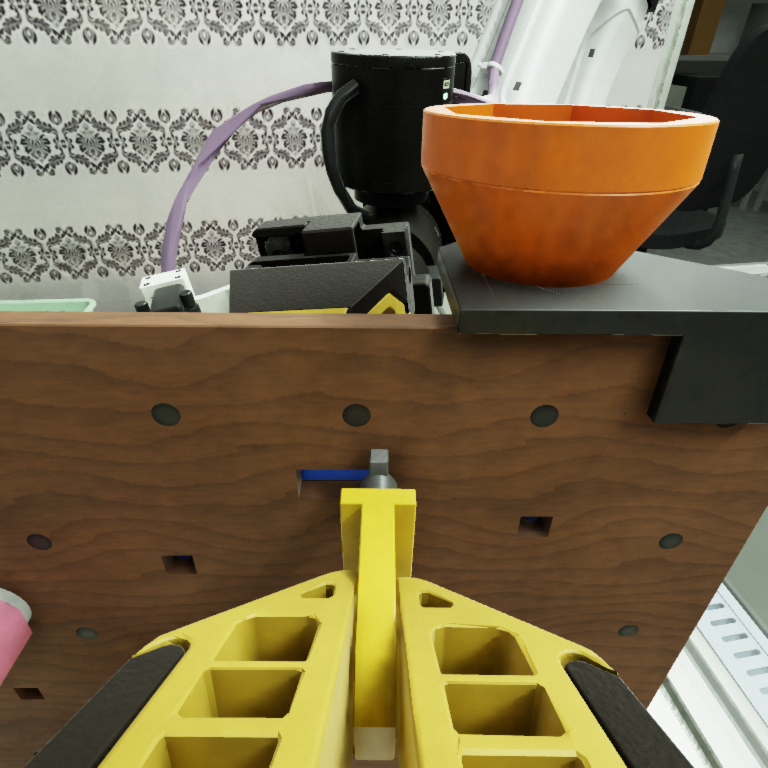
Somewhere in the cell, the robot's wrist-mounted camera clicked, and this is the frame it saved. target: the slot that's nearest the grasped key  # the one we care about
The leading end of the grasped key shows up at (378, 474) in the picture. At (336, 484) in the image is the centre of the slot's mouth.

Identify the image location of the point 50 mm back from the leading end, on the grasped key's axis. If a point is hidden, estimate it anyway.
(374, 722)
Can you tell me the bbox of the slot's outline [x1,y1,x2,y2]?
[296, 469, 374, 497]
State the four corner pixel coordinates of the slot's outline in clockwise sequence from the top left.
(296, 469), (374, 469), (374, 497), (299, 497)
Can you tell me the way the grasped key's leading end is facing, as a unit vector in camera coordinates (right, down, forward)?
[0.00, -0.60, 0.80]
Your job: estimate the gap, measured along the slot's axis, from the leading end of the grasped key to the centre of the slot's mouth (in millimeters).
2.1 mm
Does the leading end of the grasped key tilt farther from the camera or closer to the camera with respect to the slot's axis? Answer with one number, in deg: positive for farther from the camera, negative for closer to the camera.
-3
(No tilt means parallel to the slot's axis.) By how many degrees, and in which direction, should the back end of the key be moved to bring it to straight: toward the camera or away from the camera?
3°, toward the camera
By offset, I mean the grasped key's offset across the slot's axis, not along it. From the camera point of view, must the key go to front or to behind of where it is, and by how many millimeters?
To behind, 5.5 mm
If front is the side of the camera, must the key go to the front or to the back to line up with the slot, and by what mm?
To the back, 5.5 mm.
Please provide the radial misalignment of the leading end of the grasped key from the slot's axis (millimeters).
11.1 mm
